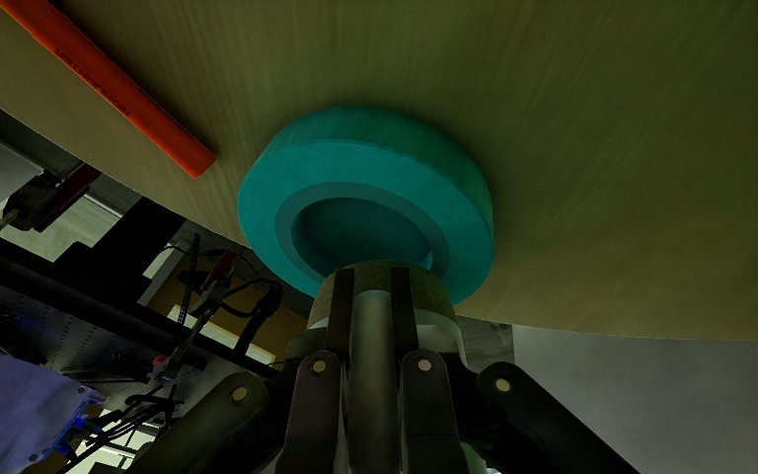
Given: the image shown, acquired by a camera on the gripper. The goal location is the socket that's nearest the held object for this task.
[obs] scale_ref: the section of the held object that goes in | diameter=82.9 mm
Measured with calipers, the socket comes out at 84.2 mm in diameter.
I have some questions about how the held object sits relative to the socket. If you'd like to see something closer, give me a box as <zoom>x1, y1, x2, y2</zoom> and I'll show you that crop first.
<zoom>120, 34, 560, 474</zoom>
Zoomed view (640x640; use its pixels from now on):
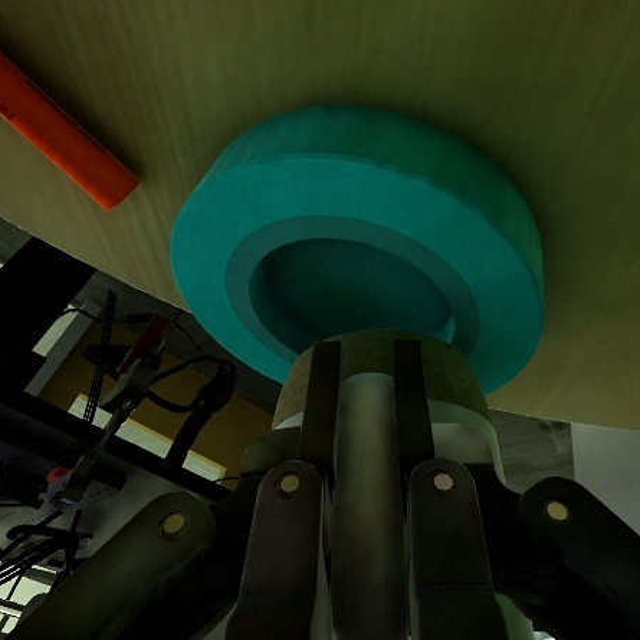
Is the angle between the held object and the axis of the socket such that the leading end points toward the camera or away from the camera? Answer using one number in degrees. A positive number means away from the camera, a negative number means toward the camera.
-2
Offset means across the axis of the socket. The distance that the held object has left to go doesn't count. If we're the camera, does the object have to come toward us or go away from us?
toward us
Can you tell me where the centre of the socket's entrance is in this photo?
[349, 317]
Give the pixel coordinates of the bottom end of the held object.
[379, 374]
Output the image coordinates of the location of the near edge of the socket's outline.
[364, 243]
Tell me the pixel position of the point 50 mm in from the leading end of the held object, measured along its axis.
[384, 497]
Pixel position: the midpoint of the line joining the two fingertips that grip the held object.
[368, 369]
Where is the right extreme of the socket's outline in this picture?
[450, 343]
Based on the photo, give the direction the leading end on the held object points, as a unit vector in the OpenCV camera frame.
[-0.03, -0.80, 0.60]
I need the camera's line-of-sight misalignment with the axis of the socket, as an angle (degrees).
52°
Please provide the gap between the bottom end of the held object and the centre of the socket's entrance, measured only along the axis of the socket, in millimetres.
10 mm
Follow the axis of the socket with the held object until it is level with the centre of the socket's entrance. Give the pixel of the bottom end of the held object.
[384, 356]
